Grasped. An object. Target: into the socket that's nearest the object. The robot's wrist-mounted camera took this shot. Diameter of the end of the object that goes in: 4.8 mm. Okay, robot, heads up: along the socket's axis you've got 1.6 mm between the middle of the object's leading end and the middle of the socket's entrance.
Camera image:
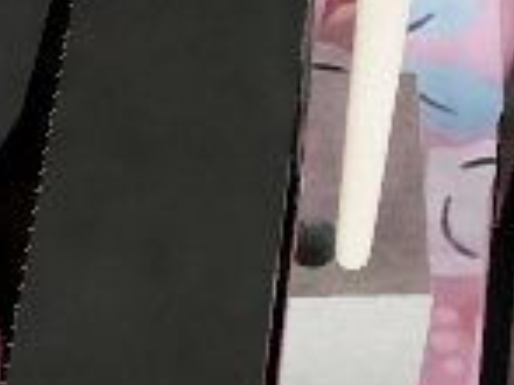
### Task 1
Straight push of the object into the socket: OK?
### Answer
No. Swing the object's tail end 4° away from the camera, pivoting on its leading end. Shift the object 5.4 mm left and 2.4 mm away from the camera. Then push it straight in.
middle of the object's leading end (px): (351, 256)
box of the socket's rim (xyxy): [284, 217, 340, 267]
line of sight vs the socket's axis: 27°
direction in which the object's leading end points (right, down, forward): [-0.07, 0.58, 0.81]
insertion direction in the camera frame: [-0.07, 0.63, 0.77]
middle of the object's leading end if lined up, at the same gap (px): (312, 236)
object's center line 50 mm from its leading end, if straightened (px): (372, 53)
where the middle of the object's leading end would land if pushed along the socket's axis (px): (351, 262)
